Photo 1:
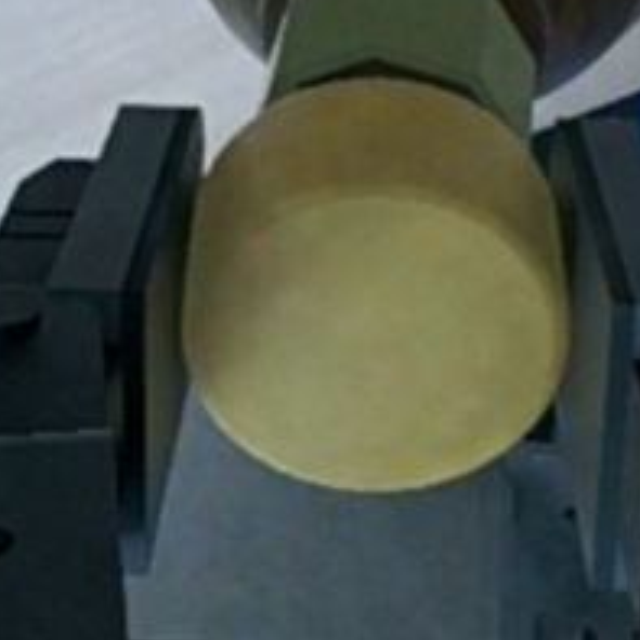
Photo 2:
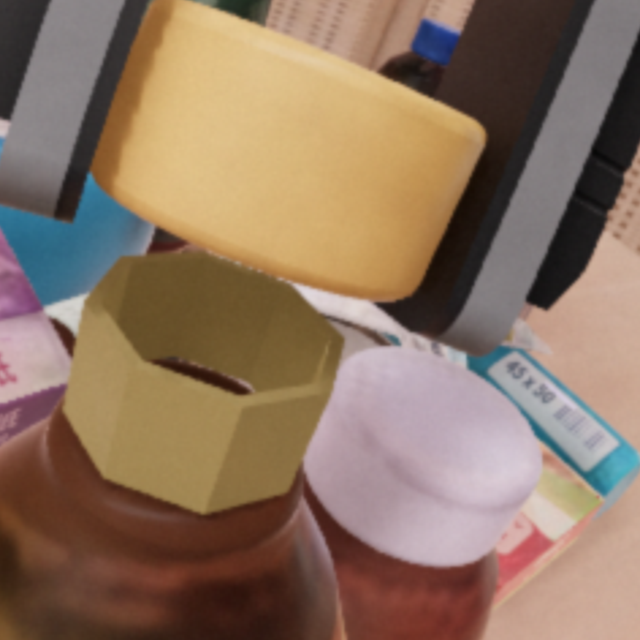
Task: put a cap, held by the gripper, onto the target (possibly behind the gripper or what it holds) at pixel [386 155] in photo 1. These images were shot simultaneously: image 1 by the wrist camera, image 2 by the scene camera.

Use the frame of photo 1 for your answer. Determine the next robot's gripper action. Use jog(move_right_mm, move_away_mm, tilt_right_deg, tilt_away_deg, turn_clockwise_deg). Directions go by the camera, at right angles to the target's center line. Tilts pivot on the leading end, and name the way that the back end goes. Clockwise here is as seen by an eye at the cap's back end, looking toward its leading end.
jog(0.0, 0.4, -5, 12, 0)
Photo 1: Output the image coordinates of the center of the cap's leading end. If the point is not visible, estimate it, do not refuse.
(374, 230)
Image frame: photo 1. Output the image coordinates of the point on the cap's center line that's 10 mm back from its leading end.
(374, 300)
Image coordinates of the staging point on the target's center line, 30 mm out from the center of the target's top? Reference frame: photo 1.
(346, 417)
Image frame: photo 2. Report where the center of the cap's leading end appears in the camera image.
(251, 224)
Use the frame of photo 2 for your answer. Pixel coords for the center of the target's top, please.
(220, 318)
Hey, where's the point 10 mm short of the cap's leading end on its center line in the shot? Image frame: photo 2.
(295, 120)
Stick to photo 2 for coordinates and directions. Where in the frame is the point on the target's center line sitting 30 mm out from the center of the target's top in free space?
(328, 13)
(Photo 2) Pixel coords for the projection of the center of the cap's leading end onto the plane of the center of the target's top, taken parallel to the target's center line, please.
(220, 316)
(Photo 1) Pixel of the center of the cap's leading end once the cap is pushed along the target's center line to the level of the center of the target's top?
(386, 152)
